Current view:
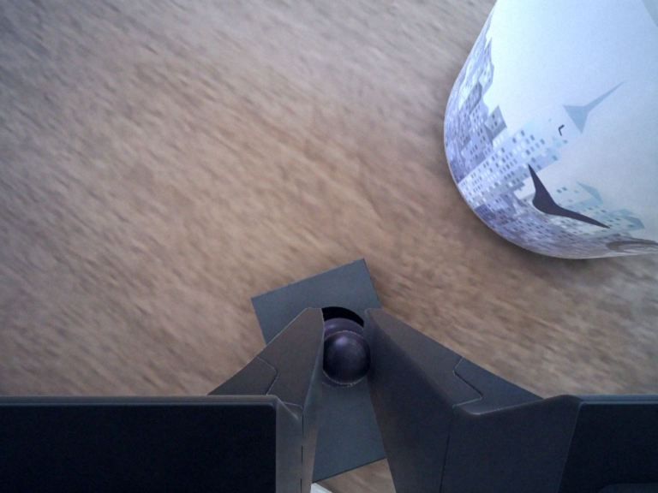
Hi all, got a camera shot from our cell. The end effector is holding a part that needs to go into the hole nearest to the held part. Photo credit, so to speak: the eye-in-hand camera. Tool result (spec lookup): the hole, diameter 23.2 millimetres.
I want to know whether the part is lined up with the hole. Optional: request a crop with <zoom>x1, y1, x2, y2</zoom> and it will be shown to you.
<zoom>250, 250, 410, 410</zoom>
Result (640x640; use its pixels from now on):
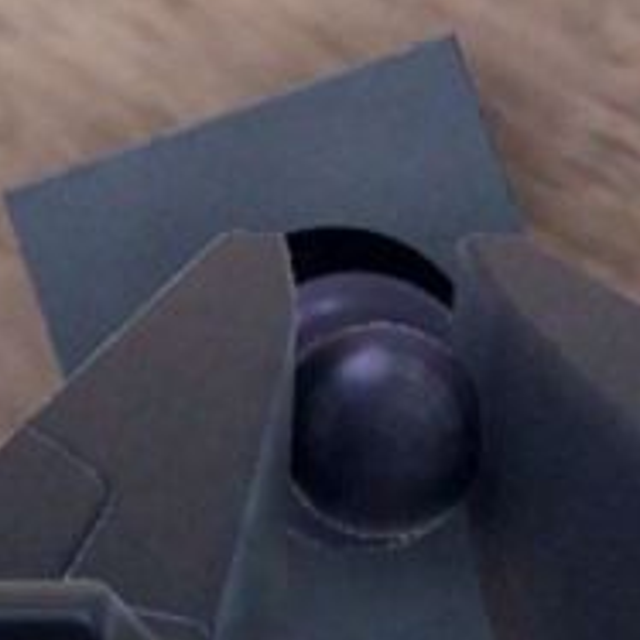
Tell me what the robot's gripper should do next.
Tilt the part's tail end 4° left and 7° down in the image, pivoting on its leading end. Shift the part 1.7 mm left and 1.8 mm up in the image. Then guide it straight in.
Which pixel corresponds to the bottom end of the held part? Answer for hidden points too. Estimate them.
(356, 410)
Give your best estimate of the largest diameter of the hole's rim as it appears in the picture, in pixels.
316
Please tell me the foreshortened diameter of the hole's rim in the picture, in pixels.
308
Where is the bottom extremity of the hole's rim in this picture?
(334, 541)
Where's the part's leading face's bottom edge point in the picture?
(357, 552)
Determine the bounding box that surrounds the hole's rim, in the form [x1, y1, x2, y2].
[180, 227, 489, 540]
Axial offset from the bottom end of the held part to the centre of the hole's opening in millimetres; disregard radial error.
Unclear when looking along the axis: probably 0 to 3 mm. A look from the side would settle it.
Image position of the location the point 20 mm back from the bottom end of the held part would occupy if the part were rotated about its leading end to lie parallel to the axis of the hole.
(350, 463)
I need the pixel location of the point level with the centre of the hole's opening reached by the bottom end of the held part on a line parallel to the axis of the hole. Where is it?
(356, 407)
